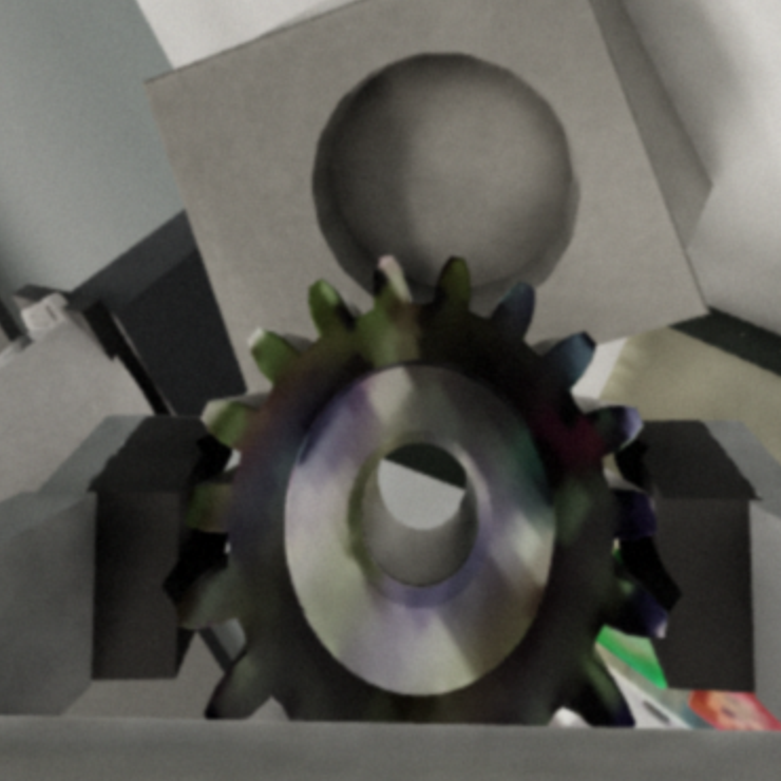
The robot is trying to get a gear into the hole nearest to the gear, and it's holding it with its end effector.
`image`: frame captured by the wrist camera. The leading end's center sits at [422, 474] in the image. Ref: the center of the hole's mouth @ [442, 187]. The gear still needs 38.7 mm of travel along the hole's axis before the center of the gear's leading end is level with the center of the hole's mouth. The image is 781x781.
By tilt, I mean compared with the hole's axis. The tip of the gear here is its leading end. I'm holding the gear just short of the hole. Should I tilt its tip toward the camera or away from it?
Toward the camera.

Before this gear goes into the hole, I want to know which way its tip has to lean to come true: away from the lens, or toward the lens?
Toward the lens

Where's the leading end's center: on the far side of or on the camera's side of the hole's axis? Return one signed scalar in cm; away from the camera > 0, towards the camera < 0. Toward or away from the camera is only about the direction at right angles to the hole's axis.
2.82

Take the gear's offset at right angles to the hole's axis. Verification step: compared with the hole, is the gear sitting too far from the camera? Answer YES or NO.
YES
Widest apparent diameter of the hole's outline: 274 px
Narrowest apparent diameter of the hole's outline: 261 px
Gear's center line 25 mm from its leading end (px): [419, 511]
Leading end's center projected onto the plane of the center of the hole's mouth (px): [447, 336]
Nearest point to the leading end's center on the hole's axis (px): [415, 259]
